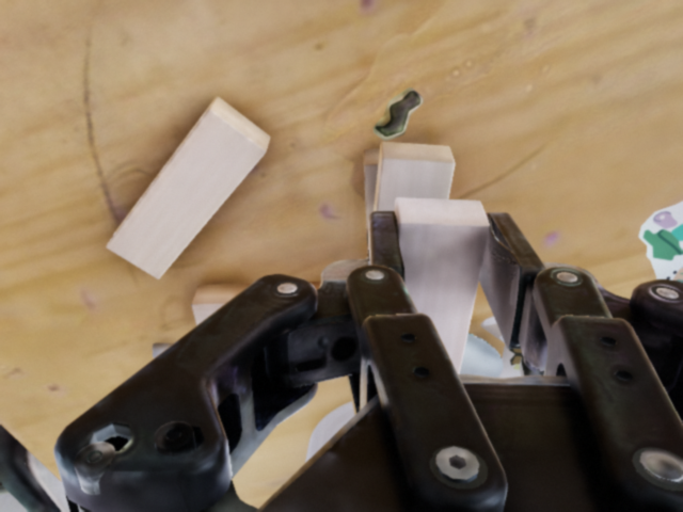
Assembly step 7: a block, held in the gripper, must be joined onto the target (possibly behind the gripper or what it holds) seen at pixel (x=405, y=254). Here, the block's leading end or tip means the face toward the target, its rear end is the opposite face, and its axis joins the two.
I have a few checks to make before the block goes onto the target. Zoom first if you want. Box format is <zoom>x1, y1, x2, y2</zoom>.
<zoom>170, 90, 580, 500</zoom>
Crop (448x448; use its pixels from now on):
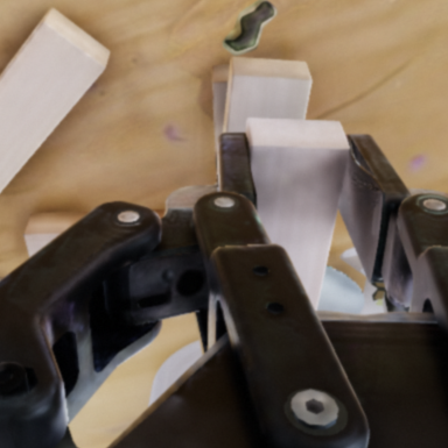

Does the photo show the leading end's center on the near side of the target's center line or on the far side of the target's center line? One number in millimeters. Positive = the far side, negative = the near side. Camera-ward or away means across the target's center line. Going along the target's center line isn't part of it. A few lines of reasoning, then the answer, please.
Leading end at (276, 231), target at (257, 180)
Gap along the axis ≈ 31.2 mm
Pushed straight on, it lands at (267, 173)
Its miss has a component of 5.4 px to the near side
Scale that way ≈ 2.48 px/mm
Offset = 5.4 / 2.48 = 2.2 mm
Final answer: -2.2

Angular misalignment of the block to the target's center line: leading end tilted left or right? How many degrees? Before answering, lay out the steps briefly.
Leading end at (276, 231)
10 mm back along its center line: (280, 254)
If it were straight, that would be at (280, 253)
The difference has a component of 0.5 px right
At about 3.6 px/mm, that's 0.5 / 3.6 = 0.1 mm
Its rear end leans asin(0.1 / 10) = 1° that way, so its leading end points left
Final answer: Left, 1°

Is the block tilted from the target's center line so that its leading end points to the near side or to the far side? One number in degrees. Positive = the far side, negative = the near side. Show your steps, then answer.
If it were straight, the block would be seen about 39° from end-on
It's seen about 39° from end-on
Its rear end leans 39 - 39 = 0°
Final answer: 0

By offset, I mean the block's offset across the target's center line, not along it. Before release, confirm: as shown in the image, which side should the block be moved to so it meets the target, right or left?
Left

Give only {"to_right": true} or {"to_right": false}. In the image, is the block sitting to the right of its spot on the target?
{"to_right": true}

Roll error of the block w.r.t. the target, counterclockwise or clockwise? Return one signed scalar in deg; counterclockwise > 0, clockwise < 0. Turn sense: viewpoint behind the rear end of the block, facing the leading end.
1

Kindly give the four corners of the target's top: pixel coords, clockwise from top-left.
(231, 73), (313, 79), (278, 267), (210, 263)

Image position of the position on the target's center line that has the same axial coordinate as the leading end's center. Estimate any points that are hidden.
(264, 239)

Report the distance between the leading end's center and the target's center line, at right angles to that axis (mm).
4.4 mm
